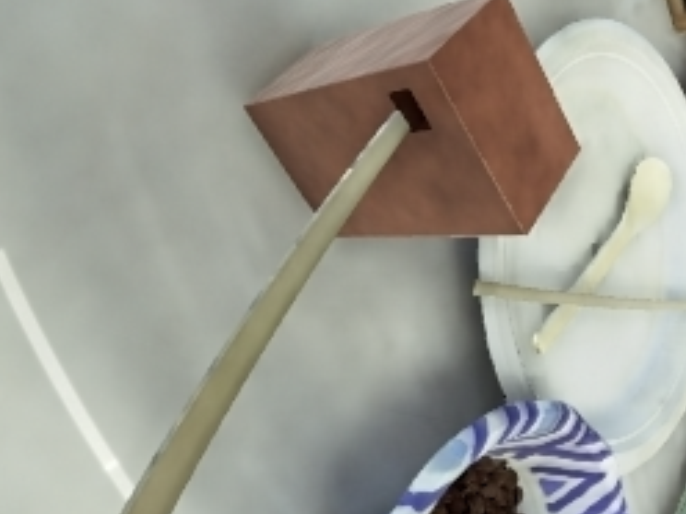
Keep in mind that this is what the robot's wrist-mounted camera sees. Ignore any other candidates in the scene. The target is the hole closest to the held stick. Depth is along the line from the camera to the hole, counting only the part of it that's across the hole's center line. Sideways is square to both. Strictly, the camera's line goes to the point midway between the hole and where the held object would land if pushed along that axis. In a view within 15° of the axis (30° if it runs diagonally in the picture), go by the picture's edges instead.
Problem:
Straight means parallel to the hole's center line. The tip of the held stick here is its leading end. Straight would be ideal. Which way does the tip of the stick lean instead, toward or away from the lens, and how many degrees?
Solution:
Away from the lens, 19.5°

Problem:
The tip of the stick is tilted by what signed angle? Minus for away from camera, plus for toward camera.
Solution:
-19.5°

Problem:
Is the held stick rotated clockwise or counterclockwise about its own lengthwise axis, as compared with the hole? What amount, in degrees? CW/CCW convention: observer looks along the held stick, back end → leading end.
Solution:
Unclear from this view: probably between 4.0 deg clockwise and 36.0 deg counterclockwise. I'd look again from closer, or from another side.

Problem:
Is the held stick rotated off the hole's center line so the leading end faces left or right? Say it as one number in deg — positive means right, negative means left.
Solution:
-6.1

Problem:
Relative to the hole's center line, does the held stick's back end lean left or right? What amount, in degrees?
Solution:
Right, 6.1 deg

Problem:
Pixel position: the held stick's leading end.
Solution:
[401, 120]

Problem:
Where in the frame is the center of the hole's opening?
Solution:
[410, 111]

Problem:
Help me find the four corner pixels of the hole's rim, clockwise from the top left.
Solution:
[387, 93], [409, 88], [433, 129], [410, 132]

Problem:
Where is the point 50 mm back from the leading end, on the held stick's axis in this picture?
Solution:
[319, 253]

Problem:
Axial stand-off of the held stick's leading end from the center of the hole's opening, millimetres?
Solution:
3.2 mm

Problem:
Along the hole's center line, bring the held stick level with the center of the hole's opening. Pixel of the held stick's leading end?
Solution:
[409, 112]
